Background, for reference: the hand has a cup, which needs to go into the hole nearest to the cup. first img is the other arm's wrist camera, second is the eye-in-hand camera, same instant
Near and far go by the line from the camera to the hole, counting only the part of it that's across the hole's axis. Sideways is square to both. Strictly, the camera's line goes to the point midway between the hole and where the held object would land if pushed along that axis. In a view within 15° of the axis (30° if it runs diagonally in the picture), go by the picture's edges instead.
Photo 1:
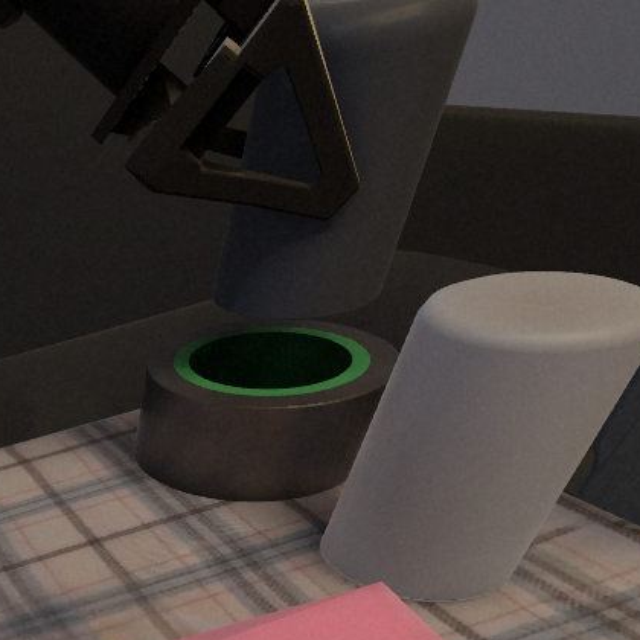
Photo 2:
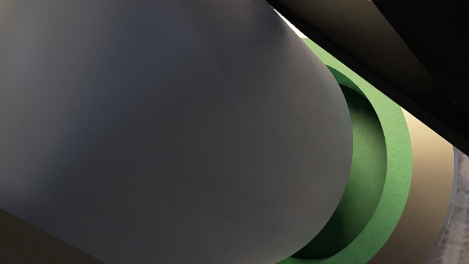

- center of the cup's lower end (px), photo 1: (293, 291)
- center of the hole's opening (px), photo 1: (267, 358)
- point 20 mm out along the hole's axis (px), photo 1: (279, 316)
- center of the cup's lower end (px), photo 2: (231, 145)
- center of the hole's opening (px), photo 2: (277, 159)
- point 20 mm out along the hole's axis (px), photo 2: (254, 153)
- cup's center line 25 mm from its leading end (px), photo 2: (188, 132)
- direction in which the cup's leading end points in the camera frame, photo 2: [0.42, 0.16, 0.89]
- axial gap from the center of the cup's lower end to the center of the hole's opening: 31 mm
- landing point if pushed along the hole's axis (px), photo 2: (268, 155)
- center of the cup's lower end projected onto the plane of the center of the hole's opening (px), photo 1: (274, 357)

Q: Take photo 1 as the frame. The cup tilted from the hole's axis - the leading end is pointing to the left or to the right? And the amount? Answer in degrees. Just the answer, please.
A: 0 deg

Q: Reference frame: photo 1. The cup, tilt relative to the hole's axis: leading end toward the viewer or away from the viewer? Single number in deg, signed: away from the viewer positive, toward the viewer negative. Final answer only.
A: +1

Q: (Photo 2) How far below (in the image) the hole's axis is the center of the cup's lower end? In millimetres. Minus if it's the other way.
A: -1

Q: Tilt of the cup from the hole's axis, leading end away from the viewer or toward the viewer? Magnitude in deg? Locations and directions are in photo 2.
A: 1 deg away
